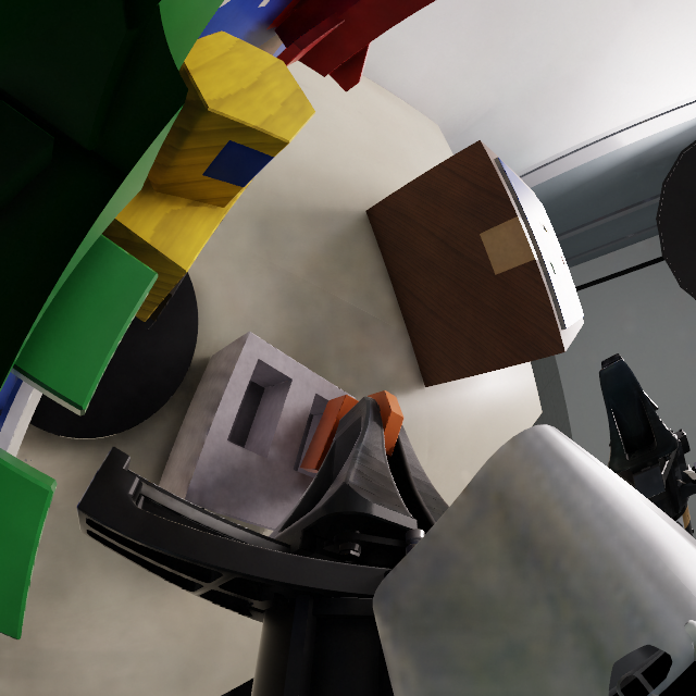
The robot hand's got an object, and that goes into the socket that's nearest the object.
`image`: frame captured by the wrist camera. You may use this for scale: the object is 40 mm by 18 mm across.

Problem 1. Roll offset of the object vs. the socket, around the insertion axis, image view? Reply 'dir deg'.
cw 5

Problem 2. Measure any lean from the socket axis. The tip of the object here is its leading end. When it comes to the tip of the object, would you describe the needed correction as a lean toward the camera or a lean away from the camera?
Toward

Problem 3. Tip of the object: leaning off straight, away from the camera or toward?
Away

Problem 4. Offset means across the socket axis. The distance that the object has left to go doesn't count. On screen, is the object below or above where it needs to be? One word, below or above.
below

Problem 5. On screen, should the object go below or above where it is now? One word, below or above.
above
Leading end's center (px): (328, 440)
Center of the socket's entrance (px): (320, 437)
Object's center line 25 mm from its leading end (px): (350, 438)
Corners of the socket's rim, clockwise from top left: (315, 392), (344, 409), (325, 482), (293, 469)
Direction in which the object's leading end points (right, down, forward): [-0.46, 0.28, 0.85]
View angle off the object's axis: 24°
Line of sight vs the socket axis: 38°
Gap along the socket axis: 4.8 mm
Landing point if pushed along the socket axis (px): (323, 440)
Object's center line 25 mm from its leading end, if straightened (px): (361, 437)
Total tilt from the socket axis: 15°
